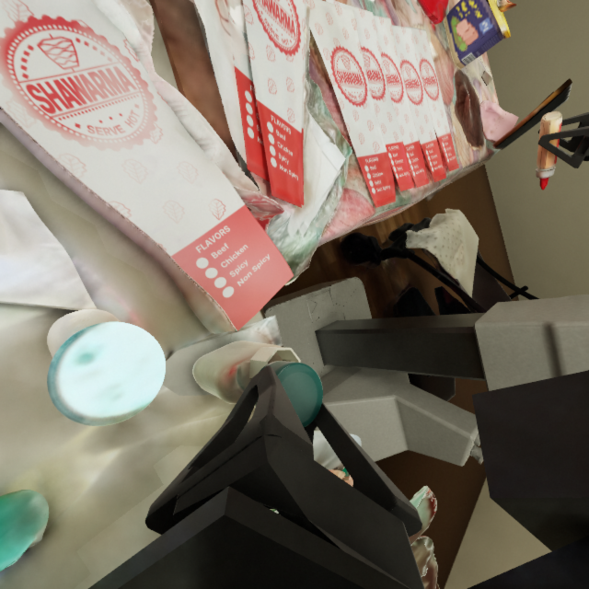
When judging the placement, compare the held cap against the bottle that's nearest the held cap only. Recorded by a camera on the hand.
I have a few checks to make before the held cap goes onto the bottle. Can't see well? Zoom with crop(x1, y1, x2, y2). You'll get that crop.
crop(190, 320, 340, 470)
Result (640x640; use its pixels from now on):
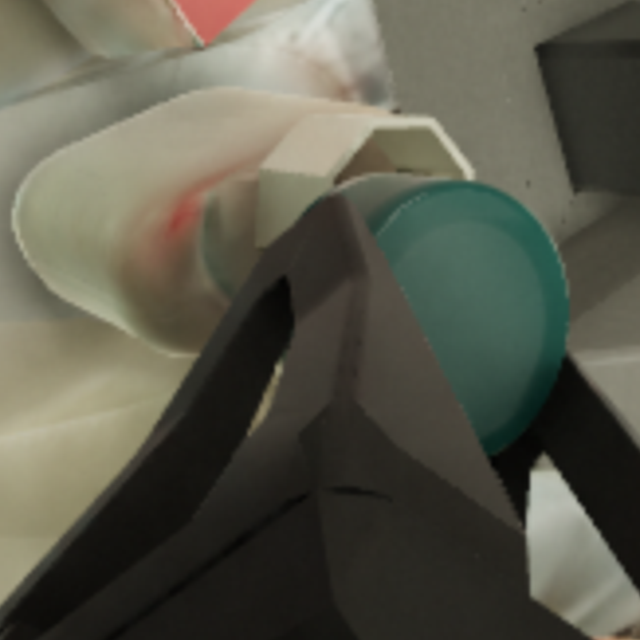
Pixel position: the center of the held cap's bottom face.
(381, 301)
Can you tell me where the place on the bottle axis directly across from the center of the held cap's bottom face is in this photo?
(422, 215)
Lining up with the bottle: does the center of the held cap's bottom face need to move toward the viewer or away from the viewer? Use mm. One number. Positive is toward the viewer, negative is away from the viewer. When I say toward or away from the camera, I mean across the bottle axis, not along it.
-4.6
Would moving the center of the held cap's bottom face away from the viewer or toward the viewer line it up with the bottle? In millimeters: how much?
away, 4.6 mm
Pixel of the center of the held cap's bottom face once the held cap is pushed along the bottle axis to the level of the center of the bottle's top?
(361, 296)
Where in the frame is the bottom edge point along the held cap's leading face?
(356, 434)
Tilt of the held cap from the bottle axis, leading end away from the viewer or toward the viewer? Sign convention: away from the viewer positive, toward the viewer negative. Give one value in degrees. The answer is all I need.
8
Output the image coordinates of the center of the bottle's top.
(401, 212)
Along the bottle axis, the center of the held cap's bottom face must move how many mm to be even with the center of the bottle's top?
4.9 mm
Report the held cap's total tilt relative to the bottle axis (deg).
8°
